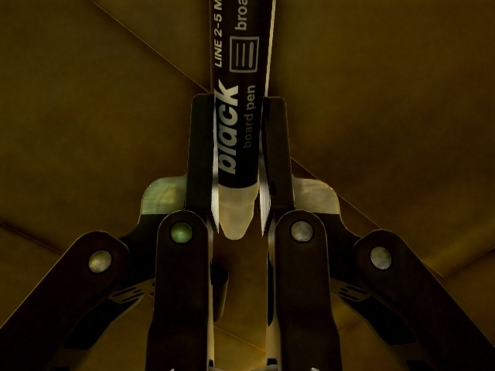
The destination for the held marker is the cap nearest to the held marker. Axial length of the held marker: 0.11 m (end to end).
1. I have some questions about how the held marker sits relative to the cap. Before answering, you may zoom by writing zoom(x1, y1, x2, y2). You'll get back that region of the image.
zoom(120, 110, 340, 330)
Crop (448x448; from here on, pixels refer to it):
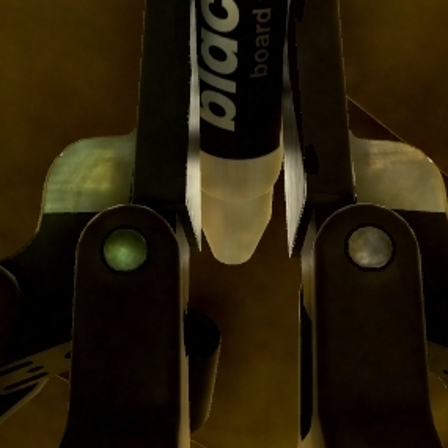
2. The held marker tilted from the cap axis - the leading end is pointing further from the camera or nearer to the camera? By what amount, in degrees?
3° further
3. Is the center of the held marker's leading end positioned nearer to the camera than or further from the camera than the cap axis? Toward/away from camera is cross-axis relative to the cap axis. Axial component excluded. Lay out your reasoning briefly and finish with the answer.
Leading end at (232, 250), cap at (186, 333)
Gap along the axis ≈ 25.0 mm
Pushed straight in, it lands at (209, 336)
Its miss has a component of 3.0 px further from the camera
Scale that way ≈ 3.42 px/mm
Offset = 3.0 / 3.42 = 0.9 mm
So: further
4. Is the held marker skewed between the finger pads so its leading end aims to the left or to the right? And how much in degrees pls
1° left
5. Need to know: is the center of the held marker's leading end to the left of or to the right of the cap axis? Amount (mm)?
5.0 mm right
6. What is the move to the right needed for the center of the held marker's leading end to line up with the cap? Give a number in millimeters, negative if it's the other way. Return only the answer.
-5.0
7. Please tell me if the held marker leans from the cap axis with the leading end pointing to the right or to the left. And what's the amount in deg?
10° right
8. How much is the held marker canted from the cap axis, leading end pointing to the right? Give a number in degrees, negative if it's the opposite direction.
10
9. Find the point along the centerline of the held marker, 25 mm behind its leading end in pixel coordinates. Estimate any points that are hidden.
(236, 148)
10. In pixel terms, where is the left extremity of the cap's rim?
(154, 325)
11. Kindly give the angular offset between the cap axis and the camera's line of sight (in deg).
44
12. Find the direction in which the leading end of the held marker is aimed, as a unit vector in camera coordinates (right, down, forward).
[-0.05, 0.82, 0.57]
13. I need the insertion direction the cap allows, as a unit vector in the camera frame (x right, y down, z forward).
[-0.22, 0.82, 0.53]
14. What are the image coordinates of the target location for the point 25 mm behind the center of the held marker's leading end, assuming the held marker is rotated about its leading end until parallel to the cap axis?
(260, 148)
